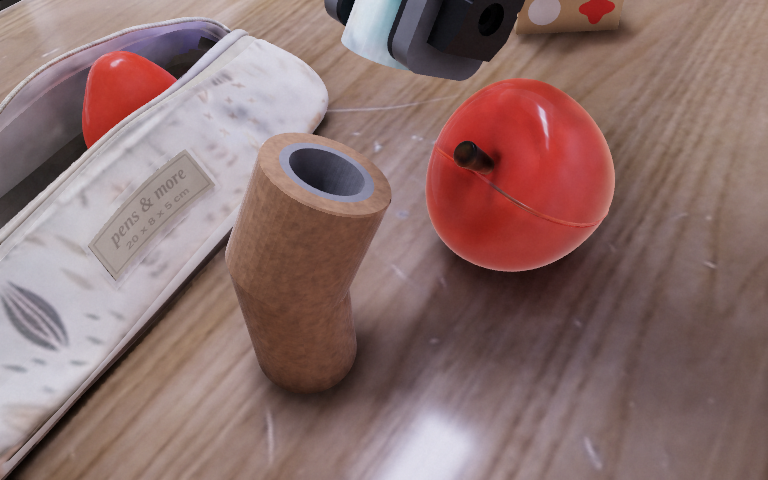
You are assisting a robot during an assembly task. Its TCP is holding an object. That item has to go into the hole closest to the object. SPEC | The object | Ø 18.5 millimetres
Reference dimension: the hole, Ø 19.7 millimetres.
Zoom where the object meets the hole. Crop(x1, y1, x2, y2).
crop(180, 0, 530, 350)
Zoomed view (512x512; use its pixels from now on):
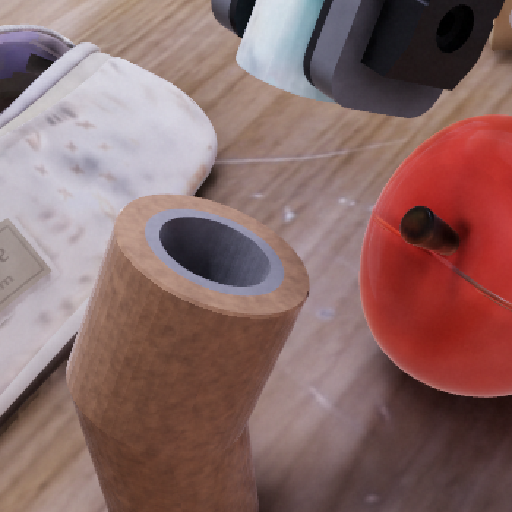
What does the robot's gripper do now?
Tilt the object's tail end 4° right and 5° to the near side, pivoting on its leading end. Shift the object 1 mm left and 1 mm to the far side. Then guide it straight in.
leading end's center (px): (294,77)
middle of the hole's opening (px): (215,250)
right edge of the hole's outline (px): (270,273)
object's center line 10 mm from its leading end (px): (316,11)
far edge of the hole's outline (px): (226,225)
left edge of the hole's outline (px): (160,227)
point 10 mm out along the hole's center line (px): (236,200)
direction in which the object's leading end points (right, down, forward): [-0.32, 0.83, 0.46]
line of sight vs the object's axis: 77°
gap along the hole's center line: 33 mm
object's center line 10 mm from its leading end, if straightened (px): (320,14)
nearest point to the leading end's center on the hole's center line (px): (288,72)
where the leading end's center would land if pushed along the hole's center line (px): (221,255)
